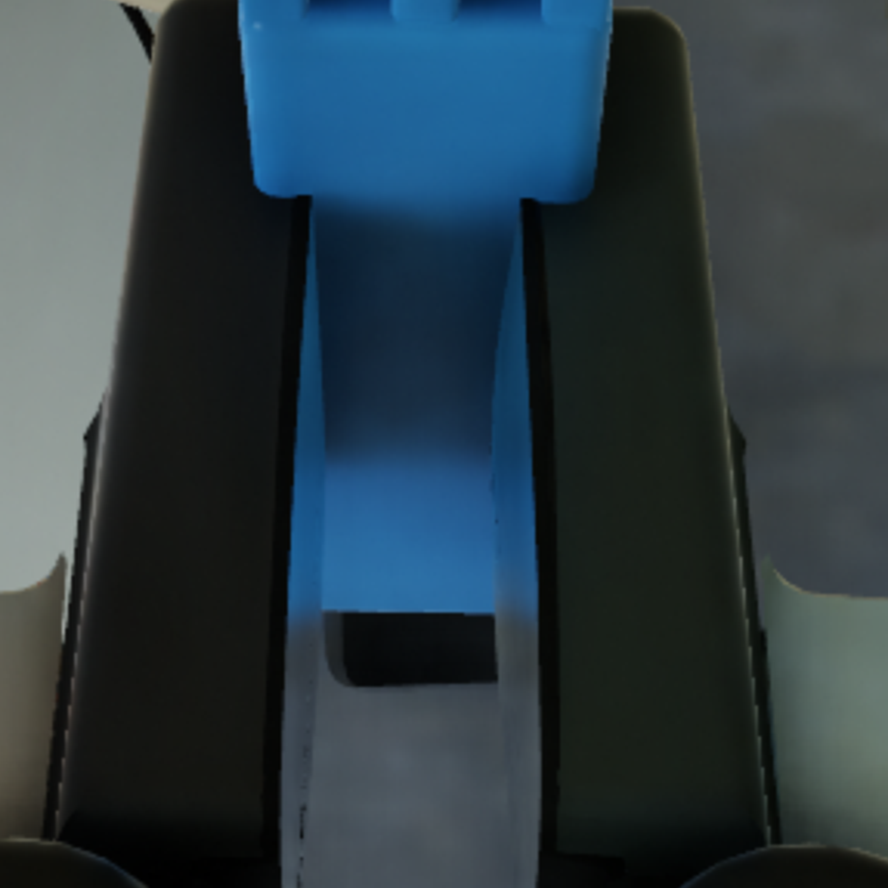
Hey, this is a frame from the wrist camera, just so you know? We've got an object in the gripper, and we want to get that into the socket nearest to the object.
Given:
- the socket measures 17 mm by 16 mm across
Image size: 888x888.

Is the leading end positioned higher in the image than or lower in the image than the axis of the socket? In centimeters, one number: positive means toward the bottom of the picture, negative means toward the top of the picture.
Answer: -0.02
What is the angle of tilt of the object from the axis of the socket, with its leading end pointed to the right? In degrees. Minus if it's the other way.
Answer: -2
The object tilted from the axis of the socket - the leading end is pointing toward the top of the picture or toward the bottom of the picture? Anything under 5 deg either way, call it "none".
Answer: down
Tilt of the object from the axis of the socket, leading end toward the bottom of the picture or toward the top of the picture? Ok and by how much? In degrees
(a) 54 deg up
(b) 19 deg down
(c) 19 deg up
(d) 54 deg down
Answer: b
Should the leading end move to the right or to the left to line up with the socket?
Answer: right
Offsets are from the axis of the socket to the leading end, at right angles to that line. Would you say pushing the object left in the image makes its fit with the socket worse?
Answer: Yes
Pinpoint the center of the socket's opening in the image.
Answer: (473, 534)
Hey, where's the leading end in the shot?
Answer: (421, 515)
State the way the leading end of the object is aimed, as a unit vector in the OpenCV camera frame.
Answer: [0.00, 0.60, 0.80]
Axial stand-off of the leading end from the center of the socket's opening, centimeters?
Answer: Hard to tell when looking along the axis: about 0.60 to 2.10 cm. A look from the side would settle it.
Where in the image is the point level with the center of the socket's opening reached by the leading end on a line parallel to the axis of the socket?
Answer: (425, 532)
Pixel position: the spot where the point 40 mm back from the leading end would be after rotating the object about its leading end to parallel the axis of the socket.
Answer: (399, 430)
